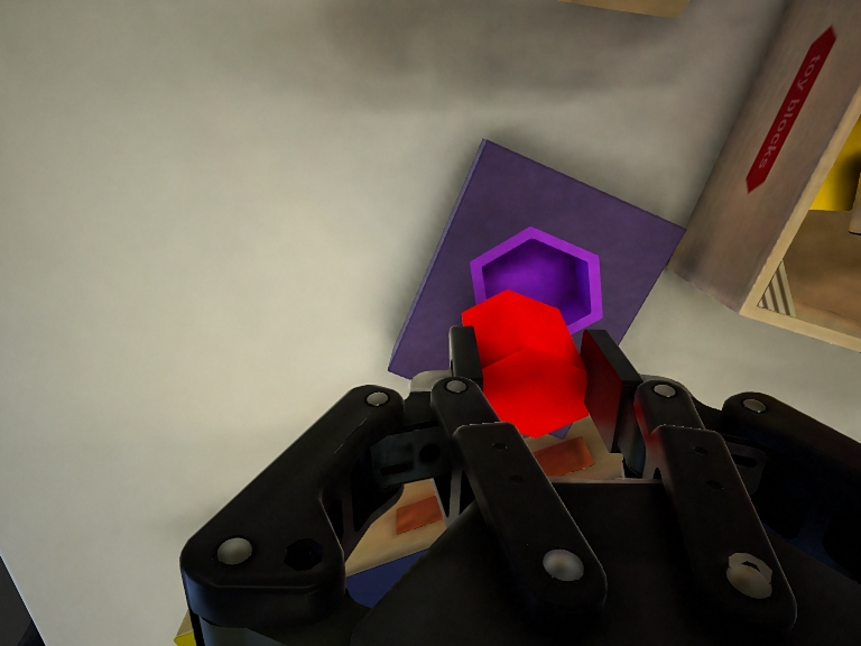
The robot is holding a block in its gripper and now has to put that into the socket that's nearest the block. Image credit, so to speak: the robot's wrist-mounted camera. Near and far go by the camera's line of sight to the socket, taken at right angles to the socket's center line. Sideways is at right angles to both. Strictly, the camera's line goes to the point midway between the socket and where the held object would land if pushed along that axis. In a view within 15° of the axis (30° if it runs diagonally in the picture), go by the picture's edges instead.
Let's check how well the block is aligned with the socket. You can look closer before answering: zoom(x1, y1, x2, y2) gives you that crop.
zoom(360, 180, 620, 440)
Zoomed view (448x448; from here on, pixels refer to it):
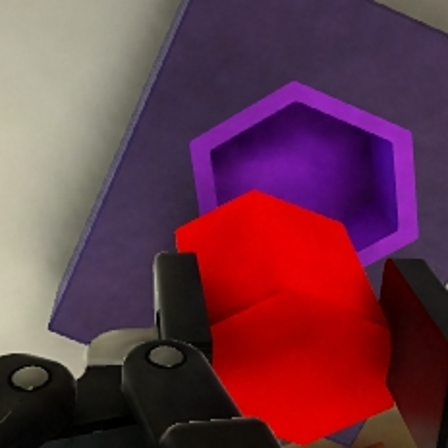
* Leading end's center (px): (263, 260)
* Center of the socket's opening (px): (305, 190)
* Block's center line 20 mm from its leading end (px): (277, 312)
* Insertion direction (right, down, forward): [0.03, -0.34, 0.94]
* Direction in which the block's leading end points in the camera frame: [-0.01, -0.50, 0.87]
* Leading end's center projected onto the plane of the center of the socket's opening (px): (256, 237)
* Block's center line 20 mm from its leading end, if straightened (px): (274, 296)
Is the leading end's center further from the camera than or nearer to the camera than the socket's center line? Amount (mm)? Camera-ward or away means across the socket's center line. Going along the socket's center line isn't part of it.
6.0 mm further
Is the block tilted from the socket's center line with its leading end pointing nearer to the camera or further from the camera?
Nearer
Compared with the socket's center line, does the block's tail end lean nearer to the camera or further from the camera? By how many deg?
10.1 degrees further
